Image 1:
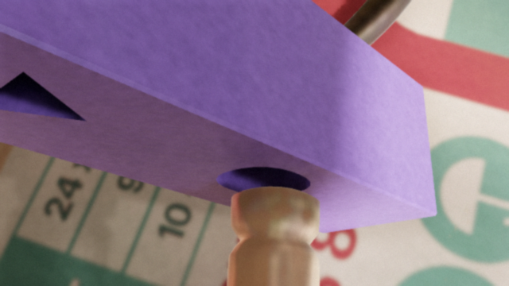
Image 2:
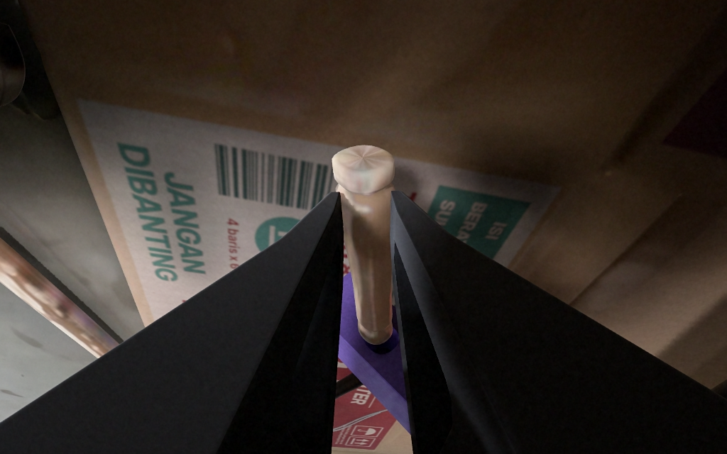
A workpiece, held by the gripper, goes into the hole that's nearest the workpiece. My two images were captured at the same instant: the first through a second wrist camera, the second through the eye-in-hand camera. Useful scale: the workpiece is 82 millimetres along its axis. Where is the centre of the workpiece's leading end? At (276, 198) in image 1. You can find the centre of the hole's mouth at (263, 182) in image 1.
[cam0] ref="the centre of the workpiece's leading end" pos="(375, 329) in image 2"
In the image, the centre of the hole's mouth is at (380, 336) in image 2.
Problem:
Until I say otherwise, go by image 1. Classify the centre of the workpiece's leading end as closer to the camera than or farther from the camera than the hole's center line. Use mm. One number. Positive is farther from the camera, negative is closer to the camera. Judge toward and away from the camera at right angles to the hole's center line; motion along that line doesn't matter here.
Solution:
2.6

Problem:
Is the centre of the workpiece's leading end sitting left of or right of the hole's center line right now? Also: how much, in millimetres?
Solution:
2.1 mm right

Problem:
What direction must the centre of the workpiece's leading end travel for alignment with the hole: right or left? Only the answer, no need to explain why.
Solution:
left

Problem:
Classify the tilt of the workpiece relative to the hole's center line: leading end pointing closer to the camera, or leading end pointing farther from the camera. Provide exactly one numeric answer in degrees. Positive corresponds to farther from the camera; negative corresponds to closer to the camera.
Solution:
0
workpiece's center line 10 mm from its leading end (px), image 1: (274, 258)
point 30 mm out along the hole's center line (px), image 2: (376, 292)
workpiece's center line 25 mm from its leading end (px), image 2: (372, 292)
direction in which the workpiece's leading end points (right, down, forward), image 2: [0.07, 0.76, 0.64]
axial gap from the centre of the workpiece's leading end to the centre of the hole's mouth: 1.9 mm
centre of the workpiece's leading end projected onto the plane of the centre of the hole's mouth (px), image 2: (375, 331)
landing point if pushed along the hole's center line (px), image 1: (276, 187)

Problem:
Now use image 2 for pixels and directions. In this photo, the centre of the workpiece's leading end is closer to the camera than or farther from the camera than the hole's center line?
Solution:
farther

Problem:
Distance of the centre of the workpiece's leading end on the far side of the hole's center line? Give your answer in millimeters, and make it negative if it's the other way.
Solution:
2.7

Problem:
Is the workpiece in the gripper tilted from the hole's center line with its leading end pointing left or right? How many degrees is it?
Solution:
1° left
